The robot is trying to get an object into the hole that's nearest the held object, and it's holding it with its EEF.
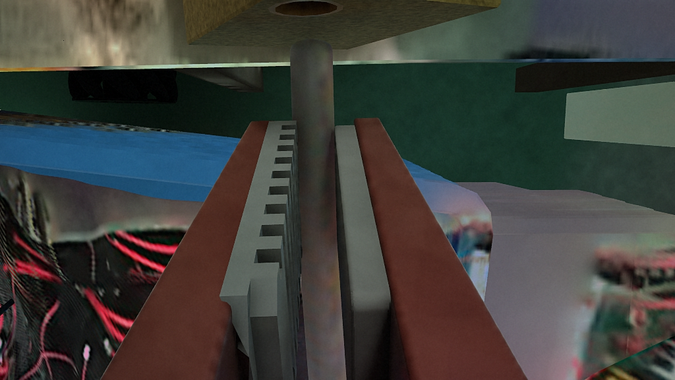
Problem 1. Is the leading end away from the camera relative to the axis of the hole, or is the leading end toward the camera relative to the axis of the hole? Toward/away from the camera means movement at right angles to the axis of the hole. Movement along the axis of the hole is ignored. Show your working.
Leading end at [310, 38], hole at [306, 8]
Gap along the axis ≈ 3.4 mm
Pushed straight in, it lands at [308, 14]
Its miss has a component of 5.7 px away from the camera
Scale that way ≈ 1.57 px/mm
Offset = 5.7 / 1.57 = 3.6 mm
Final answer: Away

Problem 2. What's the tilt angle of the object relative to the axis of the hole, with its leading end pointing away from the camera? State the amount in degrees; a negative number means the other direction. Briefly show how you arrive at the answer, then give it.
If it were straight, the object would be seen about 81° from end-on
It's seen about 86° from end-on
Its rear end leans 86 - 81 = 5° away from the camera, so its leading end points toward the camera
Final answer: -5

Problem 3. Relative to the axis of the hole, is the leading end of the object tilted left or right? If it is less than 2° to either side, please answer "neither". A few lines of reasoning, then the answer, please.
Leading end at [310, 38]
50 mm back along its center line: [327, 346]
If it were straight, that would be at [330, 359]
The difference has a component of 2.3 px left
At about 6.05 px/mm, that's 2.3 / 6.05 = 0.4 mm
Its rear end leans asin(0.4 / 50) = 0° that way
Final answer: neither
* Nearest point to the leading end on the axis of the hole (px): [307, 34]
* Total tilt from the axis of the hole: 5°
